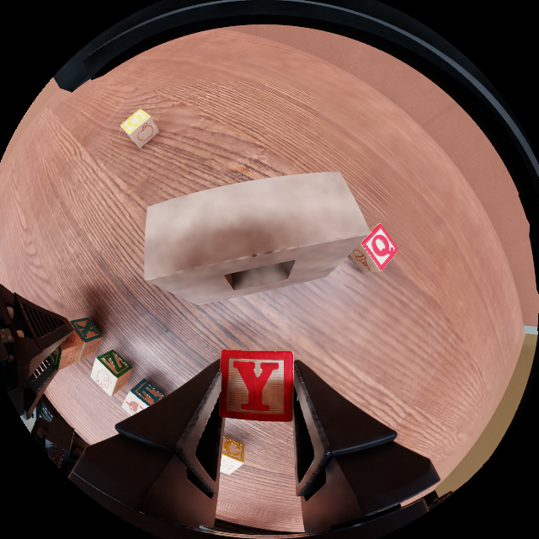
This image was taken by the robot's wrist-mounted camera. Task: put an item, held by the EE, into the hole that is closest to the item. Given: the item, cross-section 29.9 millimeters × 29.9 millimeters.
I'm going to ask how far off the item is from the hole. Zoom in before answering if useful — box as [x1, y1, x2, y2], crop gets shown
[140, 230, 400, 490]
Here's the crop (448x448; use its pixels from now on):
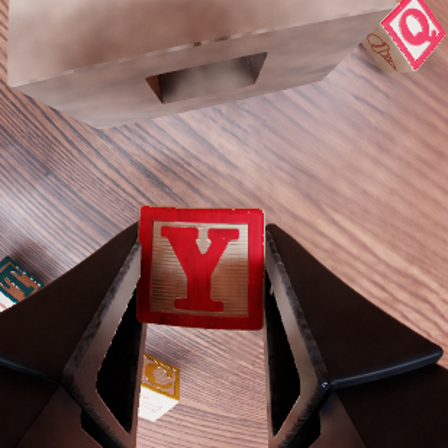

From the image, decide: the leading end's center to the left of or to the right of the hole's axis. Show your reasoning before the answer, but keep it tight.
Leading end at (208, 209), hole at (208, 81)
Gap along the axis ≈ 34.7 mm
Pushed straight in, it lands at (182, 89)
Its miss has a component of 26.9 px to the left
Scale that way ≈ 3.51 px/mm
Offset = 26.9 / 3.51 = 7.7 mm
Answer: left

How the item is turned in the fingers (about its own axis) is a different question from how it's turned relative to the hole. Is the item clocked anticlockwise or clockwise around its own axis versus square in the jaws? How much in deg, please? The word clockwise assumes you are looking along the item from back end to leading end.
7° anticlockwise

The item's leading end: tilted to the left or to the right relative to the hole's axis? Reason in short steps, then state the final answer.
Leading end at (208, 209)
20 mm back along its center line: (207, 280)
If it were straight, that would be at (225, 277)
The difference has a component of 17.8 px to the left
At about 3.7 px/mm, that's 17.8 / 3.7 = 4.8 mm
Its back end leans asin(4.8 / 20) = 14° that way, so its leading end points to the right
Answer: right

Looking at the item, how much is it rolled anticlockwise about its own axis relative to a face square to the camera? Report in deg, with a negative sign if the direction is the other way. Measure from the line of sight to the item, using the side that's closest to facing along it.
8

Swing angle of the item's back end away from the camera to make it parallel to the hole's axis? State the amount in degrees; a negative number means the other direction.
8

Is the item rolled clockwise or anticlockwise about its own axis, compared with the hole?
anticlockwise
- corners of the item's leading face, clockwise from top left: (138, 203), (265, 207), (263, 211), (168, 210)
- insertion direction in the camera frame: [-0.23, -0.93, 0.30]
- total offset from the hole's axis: 8.0 mm
